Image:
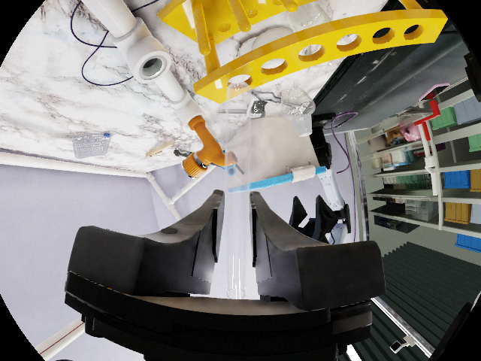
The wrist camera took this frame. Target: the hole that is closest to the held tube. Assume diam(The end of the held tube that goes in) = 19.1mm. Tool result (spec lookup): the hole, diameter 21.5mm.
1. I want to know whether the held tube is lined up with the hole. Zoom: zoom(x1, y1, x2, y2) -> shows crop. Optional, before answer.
zoom(170, 30, 290, 150)
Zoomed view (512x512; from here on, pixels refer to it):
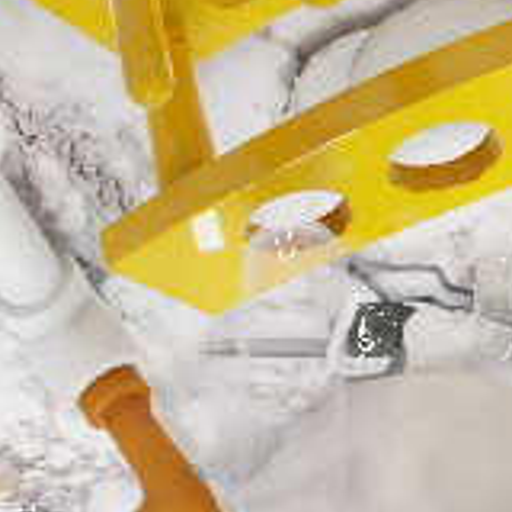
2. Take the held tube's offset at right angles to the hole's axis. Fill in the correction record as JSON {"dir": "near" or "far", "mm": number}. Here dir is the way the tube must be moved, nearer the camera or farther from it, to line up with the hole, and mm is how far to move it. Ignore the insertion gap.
{"dir": "far", "mm": 9.1}
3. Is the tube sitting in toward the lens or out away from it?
in
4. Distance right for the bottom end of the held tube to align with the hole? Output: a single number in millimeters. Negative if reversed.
+0.5
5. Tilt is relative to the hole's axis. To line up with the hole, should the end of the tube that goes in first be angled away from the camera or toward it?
away
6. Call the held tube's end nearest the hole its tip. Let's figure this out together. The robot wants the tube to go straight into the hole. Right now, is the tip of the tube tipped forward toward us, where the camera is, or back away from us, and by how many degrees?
Forward toward us, 12 degrees.
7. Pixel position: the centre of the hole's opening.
[298, 224]
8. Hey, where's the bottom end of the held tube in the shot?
[294, 220]
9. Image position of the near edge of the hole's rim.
[290, 195]
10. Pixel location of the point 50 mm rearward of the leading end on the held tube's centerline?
[289, 485]
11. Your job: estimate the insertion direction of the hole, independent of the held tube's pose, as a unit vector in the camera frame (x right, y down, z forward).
[-0.21, -0.98, 0.04]
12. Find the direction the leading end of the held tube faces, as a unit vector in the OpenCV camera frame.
[0.02, -0.98, -0.19]
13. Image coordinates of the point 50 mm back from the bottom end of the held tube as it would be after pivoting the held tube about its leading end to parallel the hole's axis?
[358, 470]
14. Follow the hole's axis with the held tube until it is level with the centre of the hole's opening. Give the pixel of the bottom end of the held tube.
[289, 201]
